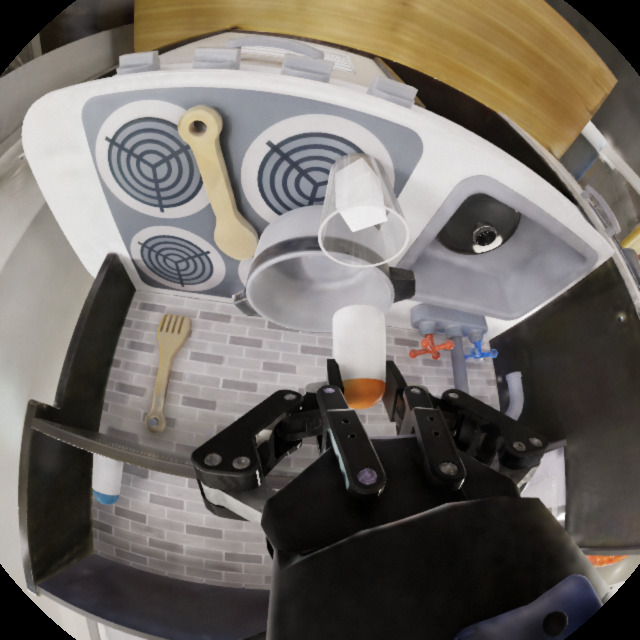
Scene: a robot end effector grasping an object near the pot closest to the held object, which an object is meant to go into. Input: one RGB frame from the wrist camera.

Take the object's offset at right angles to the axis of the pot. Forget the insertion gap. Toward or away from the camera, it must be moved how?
Away from the camera
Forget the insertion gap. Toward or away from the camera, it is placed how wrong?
Too much toward the camera
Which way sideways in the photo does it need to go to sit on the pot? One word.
left
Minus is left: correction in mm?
-28.4 mm
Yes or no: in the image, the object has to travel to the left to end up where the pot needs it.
Yes
